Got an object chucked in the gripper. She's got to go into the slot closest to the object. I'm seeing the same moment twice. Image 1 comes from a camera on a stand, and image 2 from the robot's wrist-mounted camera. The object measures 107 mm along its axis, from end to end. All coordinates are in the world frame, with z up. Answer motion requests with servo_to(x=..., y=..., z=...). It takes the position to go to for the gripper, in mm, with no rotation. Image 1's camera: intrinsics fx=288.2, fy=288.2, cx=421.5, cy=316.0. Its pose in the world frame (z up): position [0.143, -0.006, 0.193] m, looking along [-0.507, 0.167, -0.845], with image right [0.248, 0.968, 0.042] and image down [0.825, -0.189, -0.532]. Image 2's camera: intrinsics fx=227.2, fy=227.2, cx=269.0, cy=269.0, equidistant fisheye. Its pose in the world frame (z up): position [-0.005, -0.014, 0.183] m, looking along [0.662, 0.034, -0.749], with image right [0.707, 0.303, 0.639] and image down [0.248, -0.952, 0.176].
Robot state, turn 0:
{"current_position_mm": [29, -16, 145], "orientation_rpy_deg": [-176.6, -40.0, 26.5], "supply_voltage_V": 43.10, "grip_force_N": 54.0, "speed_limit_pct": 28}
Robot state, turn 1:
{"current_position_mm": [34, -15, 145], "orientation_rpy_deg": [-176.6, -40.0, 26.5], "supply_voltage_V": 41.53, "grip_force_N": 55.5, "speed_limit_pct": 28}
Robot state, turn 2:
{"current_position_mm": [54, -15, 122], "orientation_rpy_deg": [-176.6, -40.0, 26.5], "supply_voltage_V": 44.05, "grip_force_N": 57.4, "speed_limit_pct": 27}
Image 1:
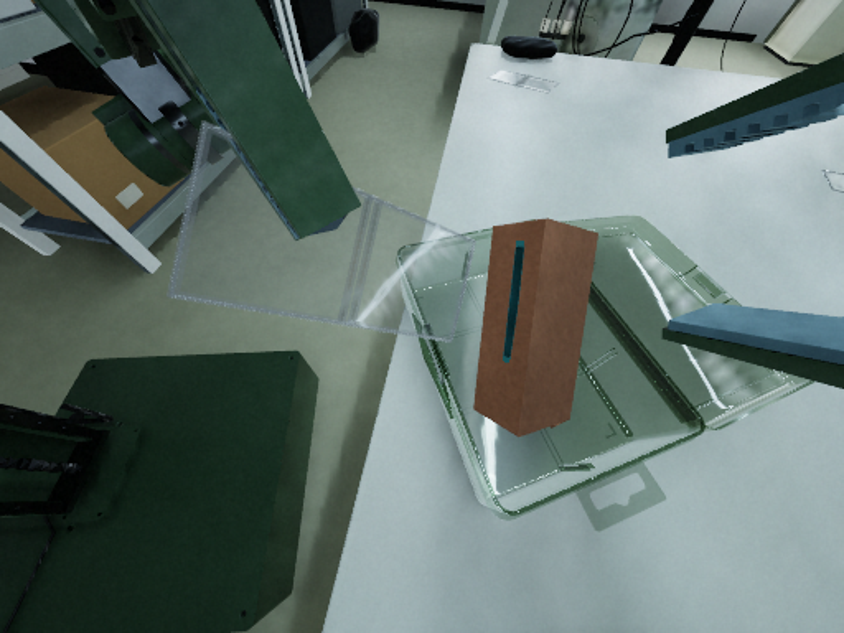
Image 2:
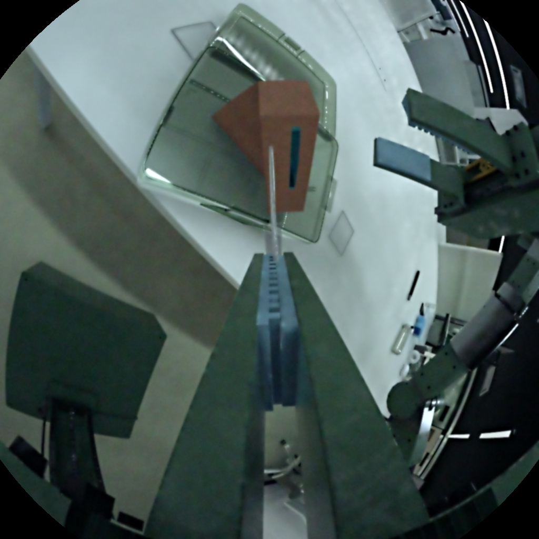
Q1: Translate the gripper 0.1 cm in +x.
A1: servo_to(x=55, y=-15, z=122)
